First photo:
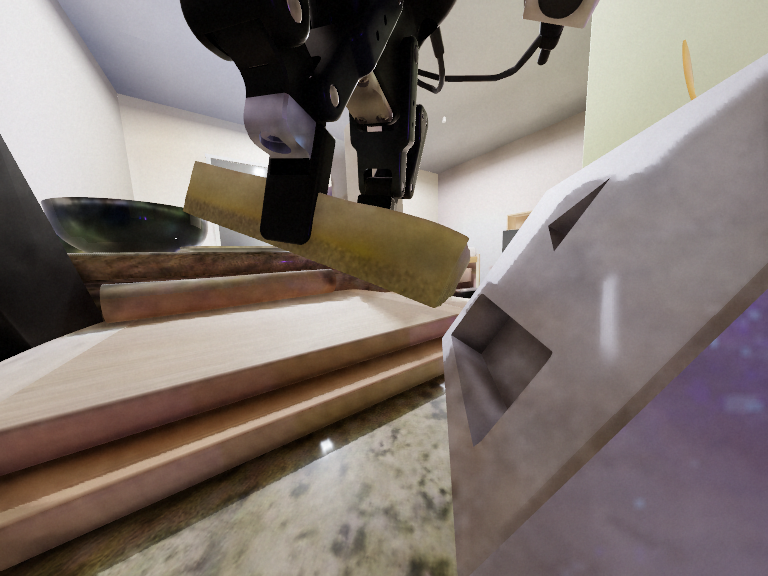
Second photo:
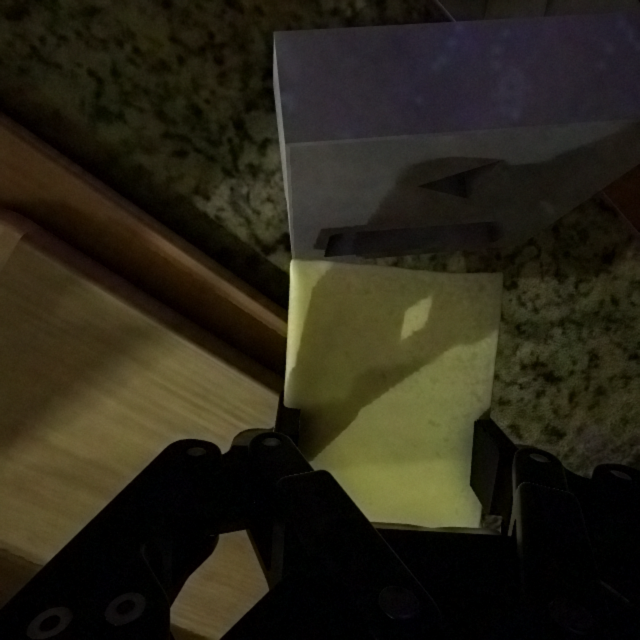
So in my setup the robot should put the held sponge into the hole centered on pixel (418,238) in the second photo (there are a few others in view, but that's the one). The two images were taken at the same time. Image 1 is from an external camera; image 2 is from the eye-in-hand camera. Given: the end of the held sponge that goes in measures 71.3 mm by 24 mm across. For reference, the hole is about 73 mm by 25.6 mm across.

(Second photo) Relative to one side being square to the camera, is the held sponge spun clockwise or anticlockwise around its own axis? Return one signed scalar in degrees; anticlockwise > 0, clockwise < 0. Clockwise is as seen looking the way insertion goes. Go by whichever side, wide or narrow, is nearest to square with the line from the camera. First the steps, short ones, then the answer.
Across its leading end, its midline runs from (292, 260) to (491, 273)
Square to the camera, that would run from (294, 261) to (497, 272)
So it's rolled about 10° clockwise
Answer: -10
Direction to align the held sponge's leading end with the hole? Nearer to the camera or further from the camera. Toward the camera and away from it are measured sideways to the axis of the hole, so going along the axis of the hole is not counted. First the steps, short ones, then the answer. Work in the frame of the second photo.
The second photo: leading end at (392, 267), hole at (418, 238)
The first photo: leading end at (461, 276), hole at (478, 338)
Let g be the gap along the axis, d the offset away from the second photo's camera, and s the offset to the right in the second photo
s ≈ -10.9 mm
In the second photo it looks 7.9 mm out along the axis: 0.95 g + 0.31 d + 0.01 s = 7.9
In the first photo it looks -17.2 mm across the axis (down is positive): 1.0 d - 0.1 s = -17.2
Solving: g = 14.4 mm, d = -18.3 mm
Answer: Further
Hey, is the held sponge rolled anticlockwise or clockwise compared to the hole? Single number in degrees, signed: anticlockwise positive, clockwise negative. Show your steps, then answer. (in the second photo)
Across its leading end, its midline runs from (292, 260) to (491, 273)
Matched to the hole, that would run from (292, 260) to (490, 273)
So it's rolled about 2° anticlockwise
Answer: 2
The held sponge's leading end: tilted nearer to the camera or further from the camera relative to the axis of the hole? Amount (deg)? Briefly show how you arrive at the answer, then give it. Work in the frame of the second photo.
If it were straight, the held sponge would be seen about 75° from end-on
It's seen about 86° from end-on
Its tail end leans 86 - 75 = 11° further from the camera, so its leading end points nearer to the camera
Answer: 11° nearer
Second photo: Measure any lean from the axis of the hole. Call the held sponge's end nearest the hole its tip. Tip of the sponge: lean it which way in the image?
Left
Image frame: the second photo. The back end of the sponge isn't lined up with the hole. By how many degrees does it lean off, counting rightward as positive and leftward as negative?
-12°
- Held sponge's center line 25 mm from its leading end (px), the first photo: (404, 257)
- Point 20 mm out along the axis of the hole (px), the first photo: (428, 306)
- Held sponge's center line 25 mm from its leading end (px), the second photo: (387, 338)
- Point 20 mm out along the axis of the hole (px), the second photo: (426, 288)
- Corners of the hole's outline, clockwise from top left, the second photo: (328, 234), (525, 217), (494, 242), (324, 257)
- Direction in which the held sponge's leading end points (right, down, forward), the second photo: [0.06, -1.00, -0.05]
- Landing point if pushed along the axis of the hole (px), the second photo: (386, 227)
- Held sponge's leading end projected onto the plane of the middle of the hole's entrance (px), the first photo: (493, 295)
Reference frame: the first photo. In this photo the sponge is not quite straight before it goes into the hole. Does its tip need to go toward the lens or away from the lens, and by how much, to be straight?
Away from the lens, 10°
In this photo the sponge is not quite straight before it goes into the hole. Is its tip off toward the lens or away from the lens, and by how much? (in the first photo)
Toward the lens, 10°
